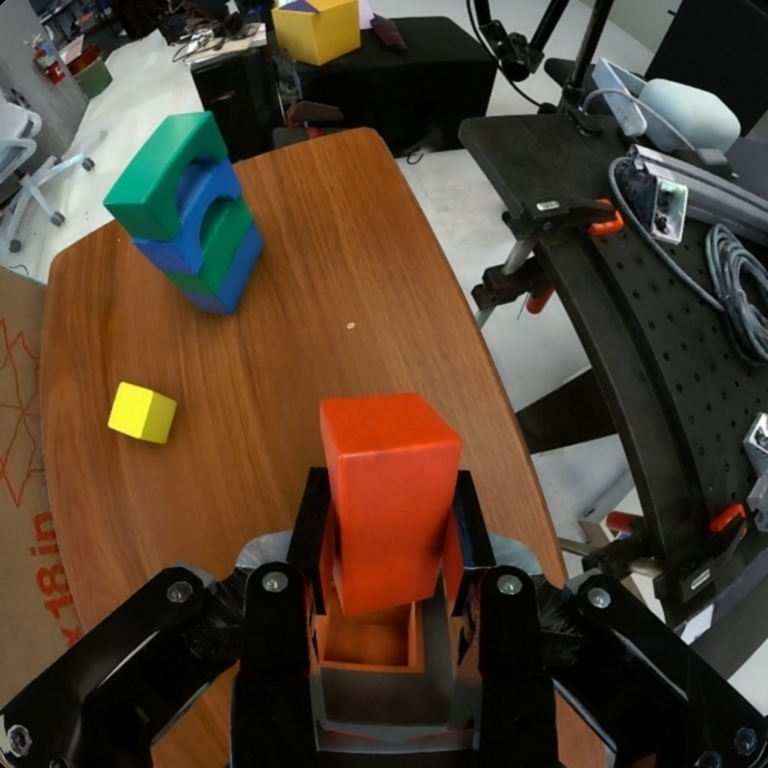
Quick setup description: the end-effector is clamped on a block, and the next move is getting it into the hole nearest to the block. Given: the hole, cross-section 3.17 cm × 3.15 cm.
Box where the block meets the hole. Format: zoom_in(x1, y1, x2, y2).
zoom_in(130, 308, 590, 768)
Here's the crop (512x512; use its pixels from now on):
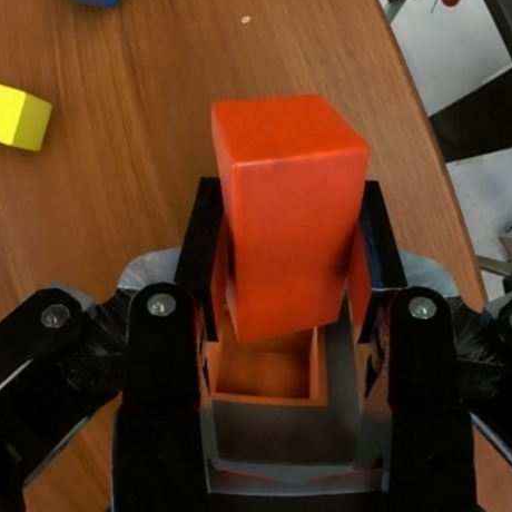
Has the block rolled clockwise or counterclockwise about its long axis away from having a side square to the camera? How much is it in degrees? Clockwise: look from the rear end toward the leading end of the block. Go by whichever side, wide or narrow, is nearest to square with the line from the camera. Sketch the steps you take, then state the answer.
Across its leading end, its midline runs from [227, 305] to [320, 287]
Square to the camera, that would run from [227, 294] to [323, 298]
So it's rolled about 18° counterclockwise
So: counterclockwise, 18 degrees
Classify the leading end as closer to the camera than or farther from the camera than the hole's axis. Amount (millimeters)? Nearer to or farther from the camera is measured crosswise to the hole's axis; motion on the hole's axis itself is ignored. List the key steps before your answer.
Leading end at [275, 297], hole at [264, 351]
Gap along the axis ≈ 10.4 mm
Pushed straight in, it lands at [274, 317]
Its miss has a component of 34.7 px farther from the camera
Scale that way ≈ 2.51 px/mm
Offset = 34.7 / 2.51 = 13.8 mm
So: farther, 13.8 mm
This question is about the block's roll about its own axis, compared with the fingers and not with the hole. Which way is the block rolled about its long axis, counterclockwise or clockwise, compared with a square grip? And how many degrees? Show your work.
Across its leading end, its midline runs from [227, 305] to [320, 287]
Square in the fingers, that would run from [227, 295] to [323, 297]
So it's rolled about 17° counterclockwise
So: counterclockwise, 17 degrees
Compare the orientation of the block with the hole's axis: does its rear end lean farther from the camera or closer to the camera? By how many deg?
closer, 1 degree
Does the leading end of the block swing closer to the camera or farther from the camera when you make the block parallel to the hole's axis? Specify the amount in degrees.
closer, 1 degree
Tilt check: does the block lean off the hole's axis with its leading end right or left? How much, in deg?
0 degrees
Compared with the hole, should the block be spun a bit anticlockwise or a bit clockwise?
clockwise
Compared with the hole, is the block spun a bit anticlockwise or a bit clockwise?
anticlockwise
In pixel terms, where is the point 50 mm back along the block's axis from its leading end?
[282, 159]
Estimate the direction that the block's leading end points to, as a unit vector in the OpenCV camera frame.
[-0.04, 0.93, 0.36]
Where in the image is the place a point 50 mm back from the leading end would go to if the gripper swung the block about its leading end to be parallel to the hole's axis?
[282, 157]
